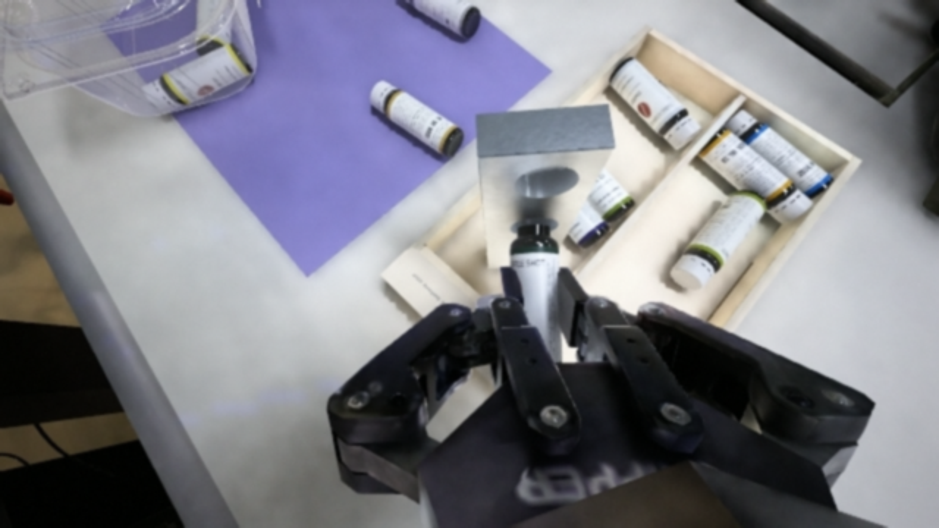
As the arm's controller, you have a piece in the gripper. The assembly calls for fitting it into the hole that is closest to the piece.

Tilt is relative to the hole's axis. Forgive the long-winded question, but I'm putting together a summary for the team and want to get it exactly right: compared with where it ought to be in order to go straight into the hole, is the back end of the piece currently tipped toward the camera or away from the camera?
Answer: Away

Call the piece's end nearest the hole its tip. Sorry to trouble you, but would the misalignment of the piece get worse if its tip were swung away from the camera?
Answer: No

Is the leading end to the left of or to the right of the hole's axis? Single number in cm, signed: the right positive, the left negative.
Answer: -0.04

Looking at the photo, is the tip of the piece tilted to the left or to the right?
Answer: To the right.

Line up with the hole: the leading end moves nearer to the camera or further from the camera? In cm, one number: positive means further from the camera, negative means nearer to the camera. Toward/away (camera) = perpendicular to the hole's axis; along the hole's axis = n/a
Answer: +0.34

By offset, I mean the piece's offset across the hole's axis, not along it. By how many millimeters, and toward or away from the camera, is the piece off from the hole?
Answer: 3.4 mm toward the camera.
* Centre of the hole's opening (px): (534, 227)
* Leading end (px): (533, 228)
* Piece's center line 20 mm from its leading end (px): (534, 268)
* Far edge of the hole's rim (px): (534, 235)
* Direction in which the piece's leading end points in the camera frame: [-0.01, -0.99, 0.10]
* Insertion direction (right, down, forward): [-0.03, -0.96, 0.27]
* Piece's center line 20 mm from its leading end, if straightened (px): (536, 267)
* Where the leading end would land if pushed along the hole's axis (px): (533, 224)
